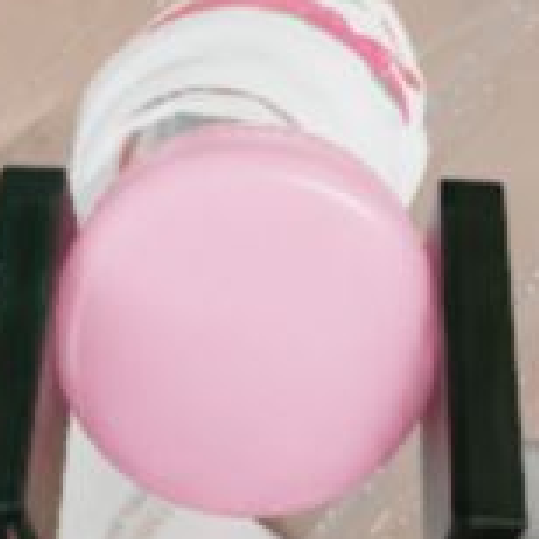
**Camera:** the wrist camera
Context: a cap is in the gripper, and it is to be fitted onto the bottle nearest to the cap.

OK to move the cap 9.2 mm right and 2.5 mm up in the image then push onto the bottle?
No. That move goes the wrong way. Tilt the cap's tail end 4° left, pivoting on its leading end. Move the cap 9.2 mm left and 2.5 mm up in the image. Then push it straight on.
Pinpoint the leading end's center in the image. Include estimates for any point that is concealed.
(249, 301)
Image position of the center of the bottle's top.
(197, 233)
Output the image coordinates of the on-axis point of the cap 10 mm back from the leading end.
(247, 326)
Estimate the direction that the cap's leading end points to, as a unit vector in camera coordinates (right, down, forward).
[0.03, -0.26, 0.97]
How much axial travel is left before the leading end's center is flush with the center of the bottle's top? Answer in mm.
Unclear when looking along the axis: probably 12 to 30 mm. A side view would settle it.
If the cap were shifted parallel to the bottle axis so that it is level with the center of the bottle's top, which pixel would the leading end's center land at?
(268, 253)
